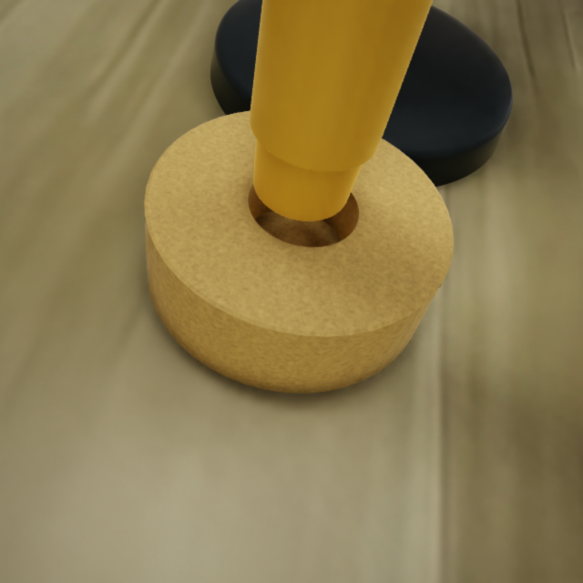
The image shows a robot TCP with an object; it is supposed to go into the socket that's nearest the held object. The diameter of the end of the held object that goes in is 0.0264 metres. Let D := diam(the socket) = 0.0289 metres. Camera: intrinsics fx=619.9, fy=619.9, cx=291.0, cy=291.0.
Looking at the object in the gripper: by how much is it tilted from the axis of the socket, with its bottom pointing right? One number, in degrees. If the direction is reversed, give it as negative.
0
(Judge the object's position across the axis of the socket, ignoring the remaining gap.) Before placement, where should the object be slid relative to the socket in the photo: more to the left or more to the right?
It should be slid more to the right.
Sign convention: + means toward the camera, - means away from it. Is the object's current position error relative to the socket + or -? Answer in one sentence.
The error is -.
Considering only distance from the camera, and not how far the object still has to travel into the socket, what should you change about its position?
Move it closer to the camera
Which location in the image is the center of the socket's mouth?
(304, 204)
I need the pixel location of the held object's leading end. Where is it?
(300, 187)
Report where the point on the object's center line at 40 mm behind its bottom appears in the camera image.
(335, 42)
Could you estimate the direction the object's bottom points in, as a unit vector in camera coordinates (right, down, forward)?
[-0.16, 0.61, 0.78]
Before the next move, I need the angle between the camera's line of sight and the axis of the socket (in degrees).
47°
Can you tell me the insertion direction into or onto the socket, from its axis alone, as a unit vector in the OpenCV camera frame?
[-0.16, 0.60, 0.78]
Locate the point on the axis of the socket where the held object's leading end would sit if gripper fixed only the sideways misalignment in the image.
(306, 193)
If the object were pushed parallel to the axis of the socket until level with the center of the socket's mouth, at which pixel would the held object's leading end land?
(298, 199)
